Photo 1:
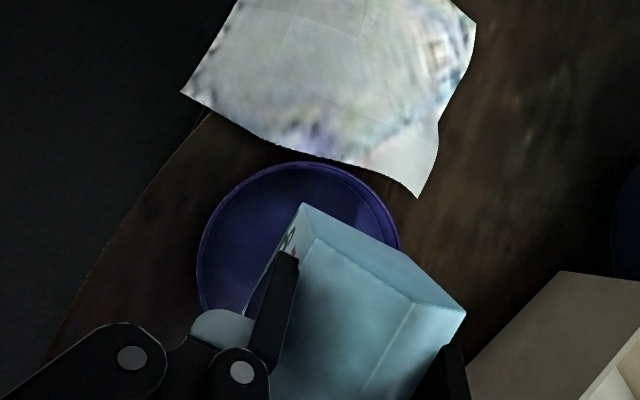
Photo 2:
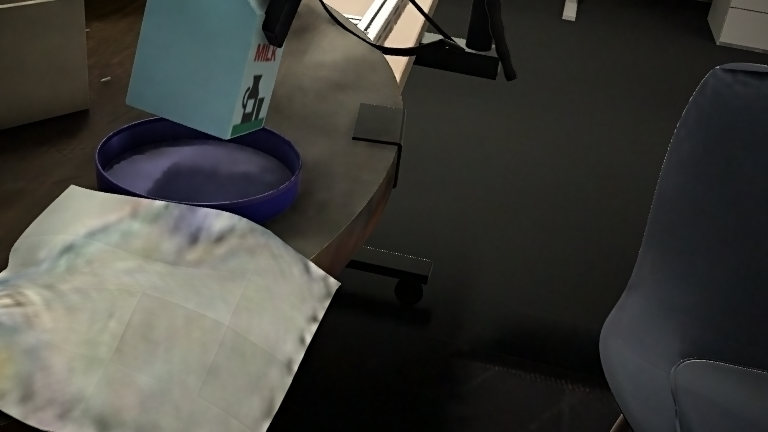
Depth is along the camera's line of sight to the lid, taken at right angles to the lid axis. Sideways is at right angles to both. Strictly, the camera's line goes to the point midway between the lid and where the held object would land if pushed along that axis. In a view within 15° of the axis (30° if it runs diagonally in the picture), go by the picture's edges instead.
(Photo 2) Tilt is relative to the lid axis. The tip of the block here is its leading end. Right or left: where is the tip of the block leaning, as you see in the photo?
left
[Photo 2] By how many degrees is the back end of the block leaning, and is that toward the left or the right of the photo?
14°, toward the right.
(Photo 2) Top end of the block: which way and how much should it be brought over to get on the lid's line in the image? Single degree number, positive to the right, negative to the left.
-14°
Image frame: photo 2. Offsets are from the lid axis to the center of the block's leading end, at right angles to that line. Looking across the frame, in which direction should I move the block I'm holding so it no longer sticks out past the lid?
To the right.
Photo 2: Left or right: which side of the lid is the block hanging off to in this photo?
left
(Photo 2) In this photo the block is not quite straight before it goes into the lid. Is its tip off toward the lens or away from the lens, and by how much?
Toward the lens, 12°
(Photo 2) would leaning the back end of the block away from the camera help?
no
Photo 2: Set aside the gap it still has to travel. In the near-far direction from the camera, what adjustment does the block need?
Move it nearer the camera.
